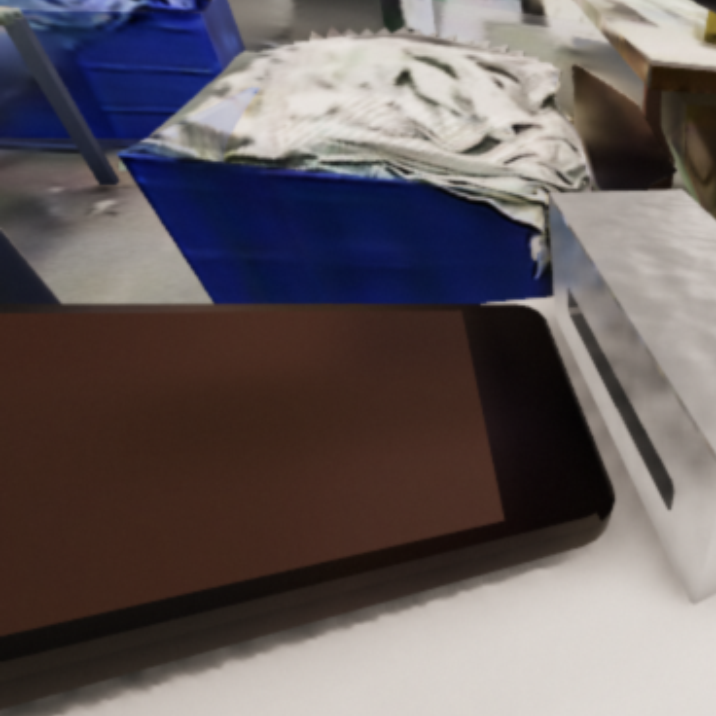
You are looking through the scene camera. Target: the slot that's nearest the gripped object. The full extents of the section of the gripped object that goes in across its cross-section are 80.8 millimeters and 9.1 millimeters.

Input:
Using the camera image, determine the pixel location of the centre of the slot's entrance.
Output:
[609, 380]
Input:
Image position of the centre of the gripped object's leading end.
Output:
[573, 399]
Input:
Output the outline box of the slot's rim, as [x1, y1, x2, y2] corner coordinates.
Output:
[567, 284, 675, 515]
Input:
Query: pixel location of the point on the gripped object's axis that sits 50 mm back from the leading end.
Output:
[323, 425]
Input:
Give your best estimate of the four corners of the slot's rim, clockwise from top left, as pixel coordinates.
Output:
[567, 284], [675, 486], [670, 515], [568, 312]
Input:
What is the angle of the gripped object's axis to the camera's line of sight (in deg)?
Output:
75°
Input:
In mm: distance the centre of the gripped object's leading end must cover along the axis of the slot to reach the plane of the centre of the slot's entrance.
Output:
9.8 mm
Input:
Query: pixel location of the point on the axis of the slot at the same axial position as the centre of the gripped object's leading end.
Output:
[572, 388]
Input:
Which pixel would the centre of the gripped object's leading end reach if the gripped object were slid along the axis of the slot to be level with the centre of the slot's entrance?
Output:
[609, 390]
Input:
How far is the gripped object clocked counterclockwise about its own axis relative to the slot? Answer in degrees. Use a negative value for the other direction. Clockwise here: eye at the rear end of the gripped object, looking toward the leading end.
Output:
0
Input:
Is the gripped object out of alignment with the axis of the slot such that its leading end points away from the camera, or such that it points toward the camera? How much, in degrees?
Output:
Away, 5°
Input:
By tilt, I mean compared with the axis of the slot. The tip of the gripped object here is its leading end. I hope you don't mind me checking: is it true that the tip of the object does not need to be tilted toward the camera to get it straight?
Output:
No
